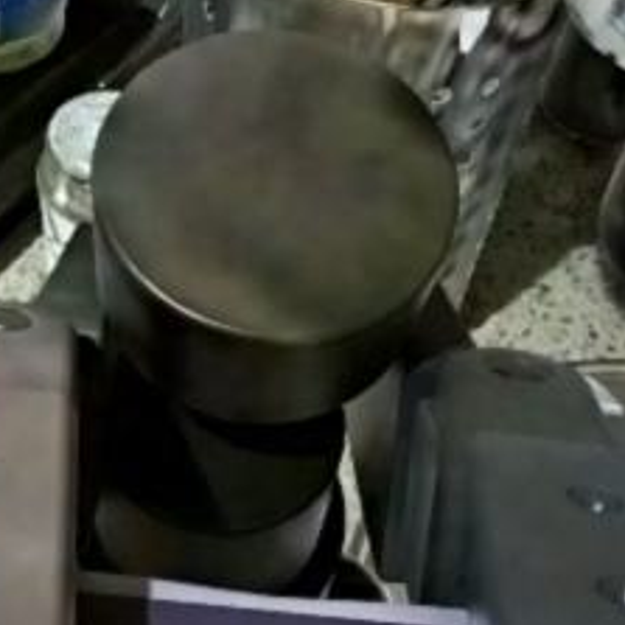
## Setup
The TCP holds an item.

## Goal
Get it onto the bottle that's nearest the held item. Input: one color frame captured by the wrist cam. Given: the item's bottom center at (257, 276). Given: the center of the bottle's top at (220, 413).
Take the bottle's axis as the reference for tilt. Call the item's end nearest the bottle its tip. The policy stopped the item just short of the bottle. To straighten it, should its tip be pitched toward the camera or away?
Its tip should be pitched toward the camera.

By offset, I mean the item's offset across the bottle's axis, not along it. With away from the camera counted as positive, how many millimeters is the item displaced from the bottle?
8.4 mm

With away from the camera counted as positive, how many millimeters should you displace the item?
-8.4 mm

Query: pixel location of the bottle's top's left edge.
(94, 392)

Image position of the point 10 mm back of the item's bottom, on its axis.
(266, 224)

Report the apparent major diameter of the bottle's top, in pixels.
256 px

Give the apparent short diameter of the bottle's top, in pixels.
221 px

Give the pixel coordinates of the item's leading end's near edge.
(234, 427)

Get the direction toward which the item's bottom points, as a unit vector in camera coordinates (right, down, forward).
[-0.06, 0.55, 0.83]

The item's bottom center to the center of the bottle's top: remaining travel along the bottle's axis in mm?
11.1 mm

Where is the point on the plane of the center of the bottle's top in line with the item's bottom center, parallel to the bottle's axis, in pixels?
(246, 344)

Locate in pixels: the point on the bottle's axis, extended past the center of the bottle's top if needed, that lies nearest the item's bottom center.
(230, 346)
